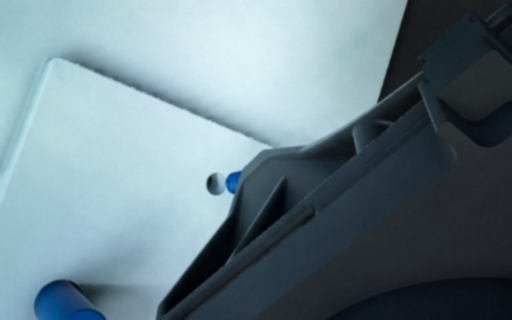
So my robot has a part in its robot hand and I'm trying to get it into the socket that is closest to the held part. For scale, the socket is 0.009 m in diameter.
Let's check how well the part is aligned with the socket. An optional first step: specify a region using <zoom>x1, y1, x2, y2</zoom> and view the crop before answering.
<zoom>170, 130, 270, 230</zoom>
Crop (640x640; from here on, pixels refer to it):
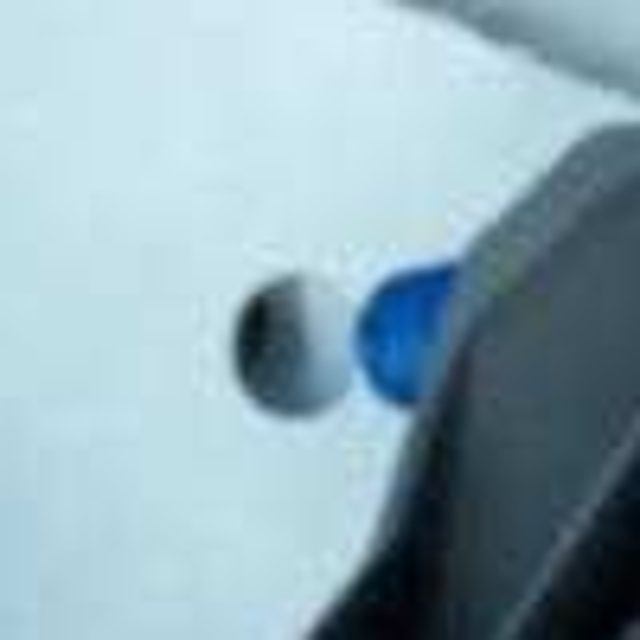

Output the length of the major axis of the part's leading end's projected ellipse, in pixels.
137 px

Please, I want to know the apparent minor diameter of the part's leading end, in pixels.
113 px

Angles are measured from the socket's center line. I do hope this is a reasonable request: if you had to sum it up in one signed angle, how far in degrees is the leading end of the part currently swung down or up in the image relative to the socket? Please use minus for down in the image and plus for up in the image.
-12°

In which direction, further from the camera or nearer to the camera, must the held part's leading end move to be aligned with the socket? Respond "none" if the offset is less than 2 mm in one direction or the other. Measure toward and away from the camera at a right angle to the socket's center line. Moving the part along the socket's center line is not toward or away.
Further

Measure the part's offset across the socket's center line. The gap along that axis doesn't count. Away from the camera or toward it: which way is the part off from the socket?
toward

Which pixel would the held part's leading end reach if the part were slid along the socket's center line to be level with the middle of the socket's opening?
[256, 315]

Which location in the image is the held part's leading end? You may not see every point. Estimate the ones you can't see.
[409, 341]

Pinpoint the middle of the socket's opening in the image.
[300, 345]

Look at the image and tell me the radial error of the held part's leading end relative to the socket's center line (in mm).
3.6 mm
